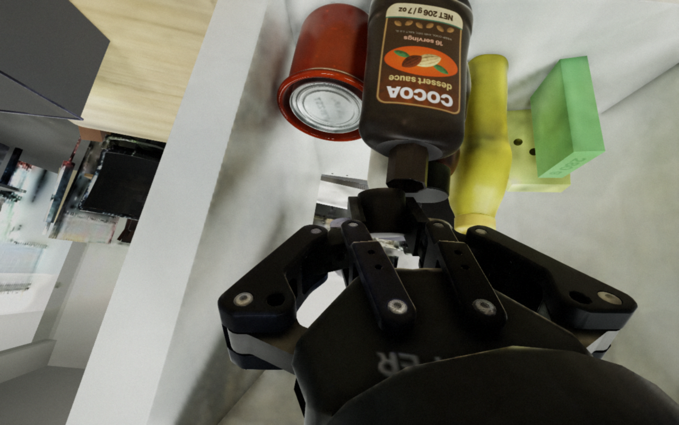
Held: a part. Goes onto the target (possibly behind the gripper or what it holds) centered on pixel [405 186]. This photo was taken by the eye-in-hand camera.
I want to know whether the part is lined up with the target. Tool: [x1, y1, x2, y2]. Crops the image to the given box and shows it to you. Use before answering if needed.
[300, 130, 450, 280]
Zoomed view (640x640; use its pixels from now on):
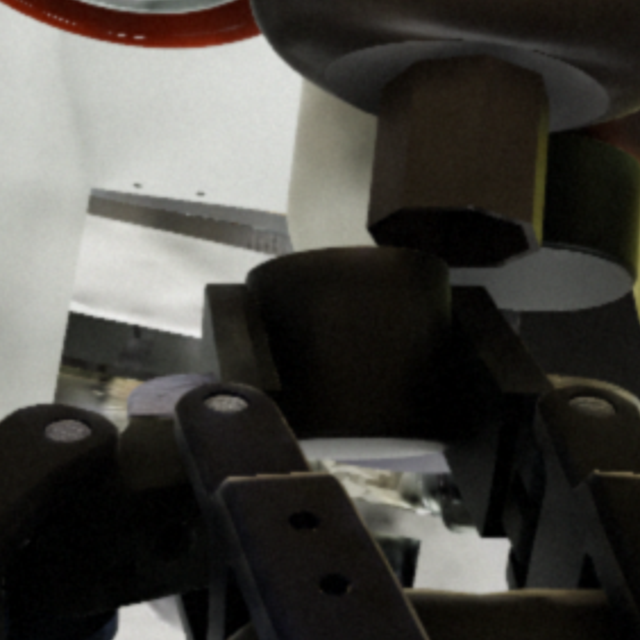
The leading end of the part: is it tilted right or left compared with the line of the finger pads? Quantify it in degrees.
0°
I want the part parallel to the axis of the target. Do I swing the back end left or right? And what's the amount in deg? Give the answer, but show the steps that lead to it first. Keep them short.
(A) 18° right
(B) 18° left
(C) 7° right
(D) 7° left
Leading end at (345, 274)
20 mm back along its center line: (349, 406)
If it were straight, that would be at (331, 403)
The difference has a component of 17.7 px right
At about 6.93 px/mm, that's 17.7 / 6.93 = 2.6 mm
Its back end leans asin(2.6 / 20) = 7° that way, so its leading end points left
Answer: D
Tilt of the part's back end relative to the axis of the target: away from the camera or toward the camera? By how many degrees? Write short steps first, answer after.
Leading end at (345, 274)
20 mm back along its center line: (349, 406)
If it were straight, that would be at (331, 403)
The difference has a component of 2.5 px away from the camera
At about 1.57 px/mm, that's 2.5 / 1.57 = 1.6 mm
Its back end leans asin(1.6 / 20) = 5° that way, so its leading end points toward the camera
Answer: away, 5°
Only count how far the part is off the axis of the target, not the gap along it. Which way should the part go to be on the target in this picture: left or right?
right
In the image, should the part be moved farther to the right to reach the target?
Yes
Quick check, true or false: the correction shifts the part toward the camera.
True
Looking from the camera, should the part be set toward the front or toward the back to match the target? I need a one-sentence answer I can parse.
It should be set toward the front.
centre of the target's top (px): (452, 239)
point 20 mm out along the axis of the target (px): (440, 370)
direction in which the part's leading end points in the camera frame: [0.01, -0.98, 0.20]
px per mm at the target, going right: 7.0
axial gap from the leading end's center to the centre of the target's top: 5.8 mm
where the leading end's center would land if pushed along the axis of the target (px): (349, 238)
